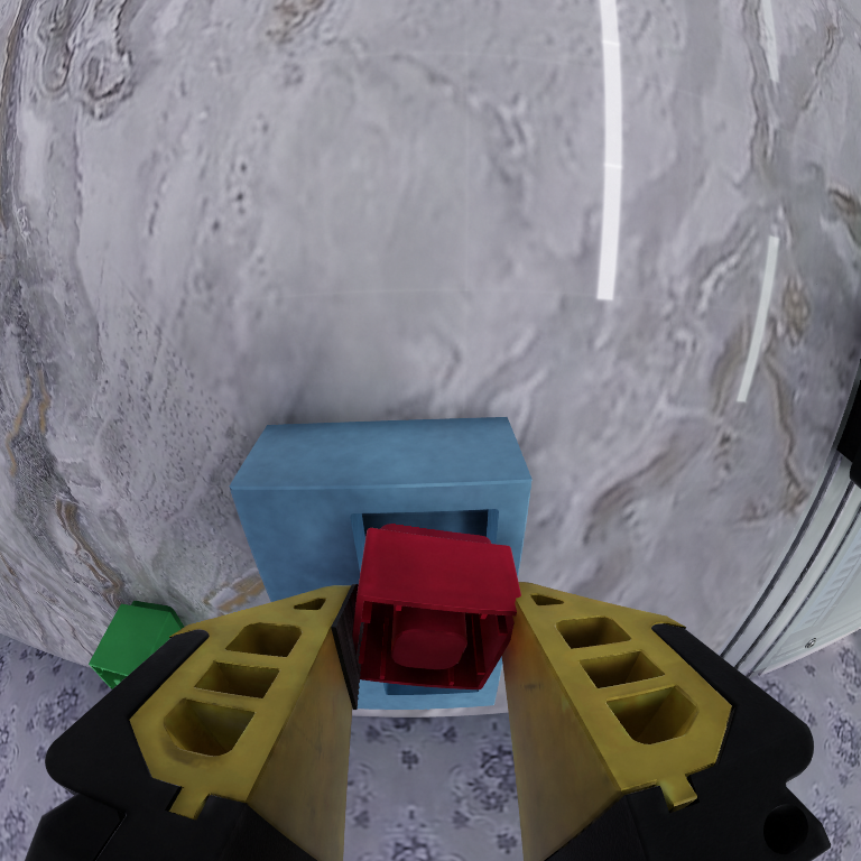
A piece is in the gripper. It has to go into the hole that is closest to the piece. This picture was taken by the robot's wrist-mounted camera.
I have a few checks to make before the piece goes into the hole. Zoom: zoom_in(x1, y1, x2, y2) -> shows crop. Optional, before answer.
zoom_in(210, 390, 530, 710)
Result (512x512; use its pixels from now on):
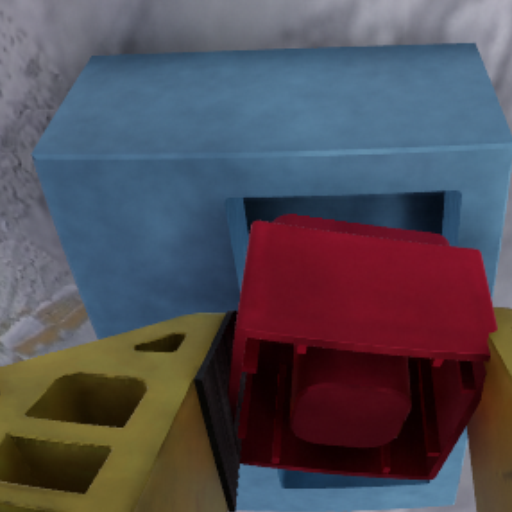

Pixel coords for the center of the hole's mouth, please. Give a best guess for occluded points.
(346, 279)

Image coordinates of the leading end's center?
(348, 286)

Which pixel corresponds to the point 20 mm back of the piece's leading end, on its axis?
(349, 392)

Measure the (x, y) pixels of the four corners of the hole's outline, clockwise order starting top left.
(223, 197), (462, 190), (447, 341), (251, 348)

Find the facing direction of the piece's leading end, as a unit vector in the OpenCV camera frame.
[-0.01, -0.47, 0.88]

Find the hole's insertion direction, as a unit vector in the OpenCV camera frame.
[-0.02, -0.47, 0.88]

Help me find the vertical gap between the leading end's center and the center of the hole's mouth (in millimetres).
5 mm

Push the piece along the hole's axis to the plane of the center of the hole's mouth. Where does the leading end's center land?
(347, 262)

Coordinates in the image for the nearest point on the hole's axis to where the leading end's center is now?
(346, 302)

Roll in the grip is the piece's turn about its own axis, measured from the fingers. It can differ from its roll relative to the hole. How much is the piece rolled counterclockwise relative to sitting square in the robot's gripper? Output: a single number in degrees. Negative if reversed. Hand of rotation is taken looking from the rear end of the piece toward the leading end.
-11

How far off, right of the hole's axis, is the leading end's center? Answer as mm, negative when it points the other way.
0

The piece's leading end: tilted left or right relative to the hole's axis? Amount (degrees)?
Right, 1 deg

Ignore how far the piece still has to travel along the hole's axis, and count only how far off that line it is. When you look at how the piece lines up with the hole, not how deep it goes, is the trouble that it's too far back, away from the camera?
No

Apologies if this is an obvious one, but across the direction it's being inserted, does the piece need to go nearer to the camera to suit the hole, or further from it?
further

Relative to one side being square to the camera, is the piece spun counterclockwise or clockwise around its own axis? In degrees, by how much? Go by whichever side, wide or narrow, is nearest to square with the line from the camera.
Clockwise, 11 deg

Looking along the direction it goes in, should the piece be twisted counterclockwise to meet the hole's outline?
Yes.
